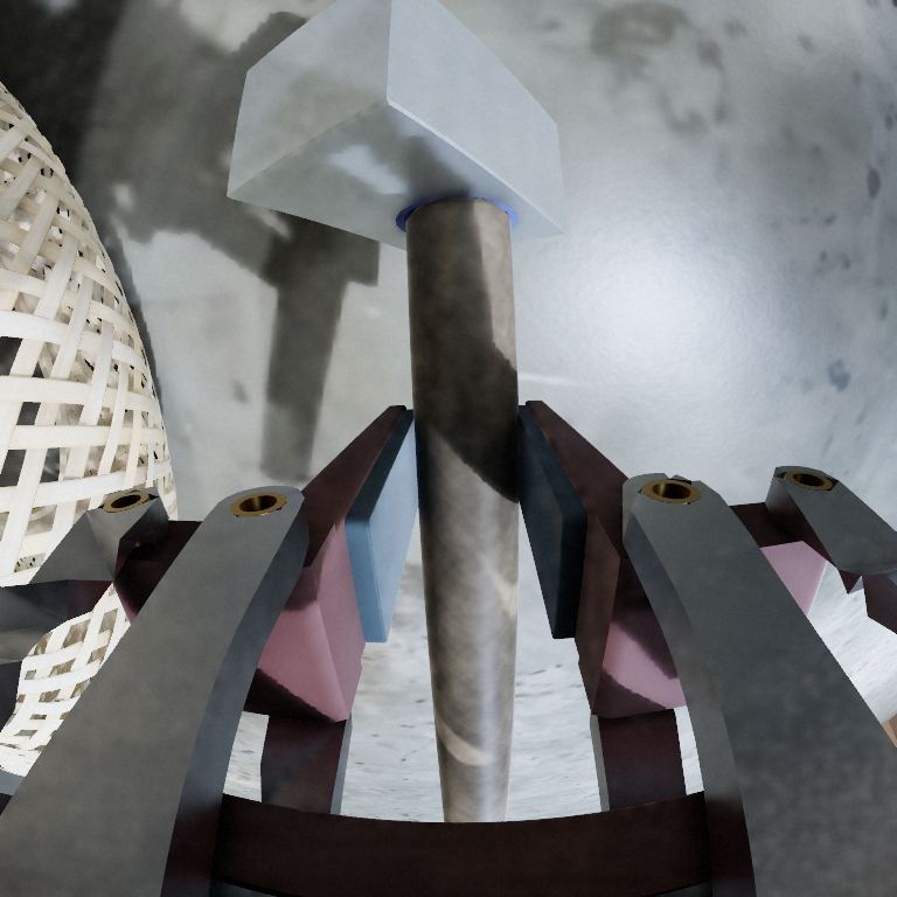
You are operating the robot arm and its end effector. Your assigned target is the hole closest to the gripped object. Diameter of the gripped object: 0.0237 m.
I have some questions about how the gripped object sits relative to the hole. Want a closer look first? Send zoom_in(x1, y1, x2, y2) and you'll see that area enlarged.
zoom_in(250, 80, 730, 560)
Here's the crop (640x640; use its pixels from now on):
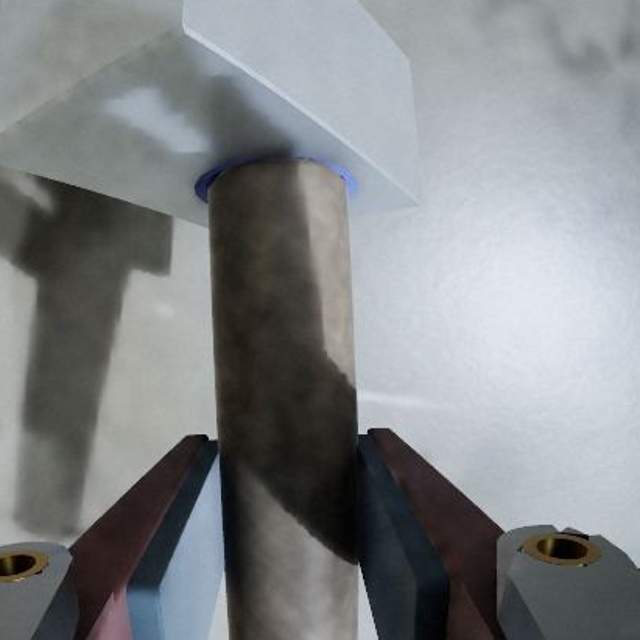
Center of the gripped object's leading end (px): x=276, y=180
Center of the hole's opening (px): x=275, y=188
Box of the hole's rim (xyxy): [204, 160, 346, 212]
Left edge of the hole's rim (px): x=204, y=191
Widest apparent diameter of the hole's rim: 142 px
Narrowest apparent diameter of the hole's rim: 51 px
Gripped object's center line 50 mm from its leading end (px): x=288, y=467
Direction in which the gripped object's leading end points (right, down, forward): [-0.04, -0.99, -0.13]
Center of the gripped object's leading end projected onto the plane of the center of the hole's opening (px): x=276, y=178
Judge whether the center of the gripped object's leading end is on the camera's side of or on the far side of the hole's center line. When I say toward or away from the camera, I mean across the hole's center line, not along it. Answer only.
Camera's side
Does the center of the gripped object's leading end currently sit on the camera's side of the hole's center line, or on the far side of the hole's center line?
Camera's side
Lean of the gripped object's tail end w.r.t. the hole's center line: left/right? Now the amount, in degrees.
Right, 1°
